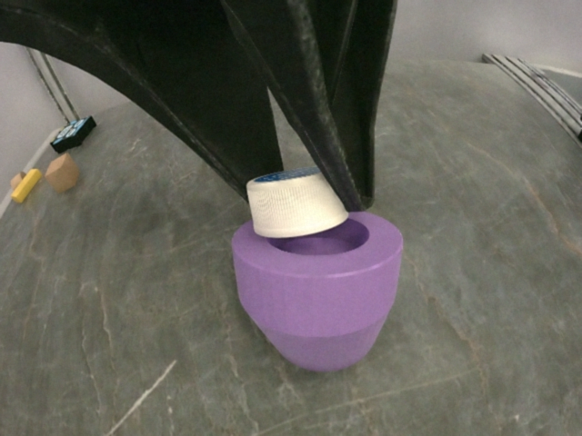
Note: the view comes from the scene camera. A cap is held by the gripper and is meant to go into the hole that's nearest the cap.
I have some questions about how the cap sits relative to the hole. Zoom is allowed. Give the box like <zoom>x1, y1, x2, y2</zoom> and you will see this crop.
<zoom>170, 110, 390, 330</zoom>
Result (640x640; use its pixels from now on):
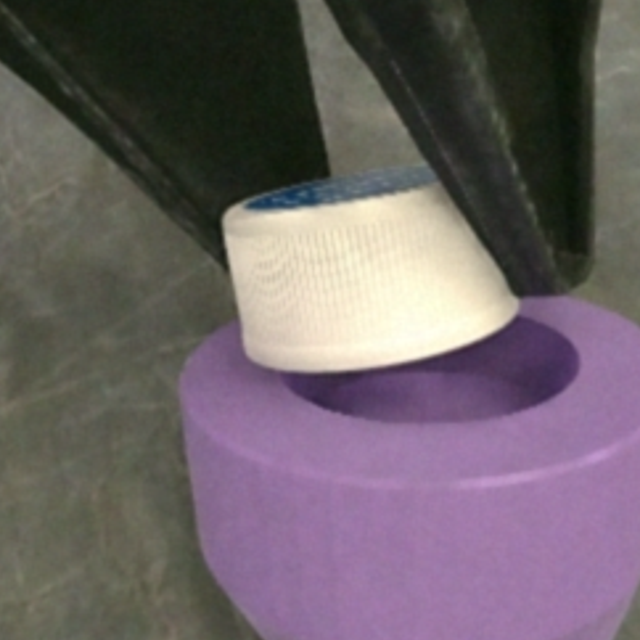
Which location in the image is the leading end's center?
(381, 323)
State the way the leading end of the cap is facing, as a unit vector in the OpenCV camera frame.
[0.17, 0.95, 0.25]
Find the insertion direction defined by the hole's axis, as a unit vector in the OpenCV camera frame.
[0.04, 0.94, 0.34]
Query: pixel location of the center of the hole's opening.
(428, 354)
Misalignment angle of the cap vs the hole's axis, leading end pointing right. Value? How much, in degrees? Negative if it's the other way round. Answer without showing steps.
8
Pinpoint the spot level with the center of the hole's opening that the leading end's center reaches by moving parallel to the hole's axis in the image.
(382, 344)
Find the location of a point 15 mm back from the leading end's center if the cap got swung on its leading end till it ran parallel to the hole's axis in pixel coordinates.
(377, 190)
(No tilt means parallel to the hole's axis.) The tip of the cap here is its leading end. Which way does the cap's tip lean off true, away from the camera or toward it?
Toward
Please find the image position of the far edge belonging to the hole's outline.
(423, 304)
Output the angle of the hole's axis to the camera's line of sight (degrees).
67 degrees
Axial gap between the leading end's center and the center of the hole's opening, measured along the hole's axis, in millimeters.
2.5 mm
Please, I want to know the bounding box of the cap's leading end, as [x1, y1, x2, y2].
[245, 285, 519, 372]
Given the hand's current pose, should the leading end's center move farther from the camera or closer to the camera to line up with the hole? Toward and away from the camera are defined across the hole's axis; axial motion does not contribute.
Closer
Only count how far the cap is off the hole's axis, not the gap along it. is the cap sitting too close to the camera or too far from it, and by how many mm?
too far from the camera, 3.2 mm
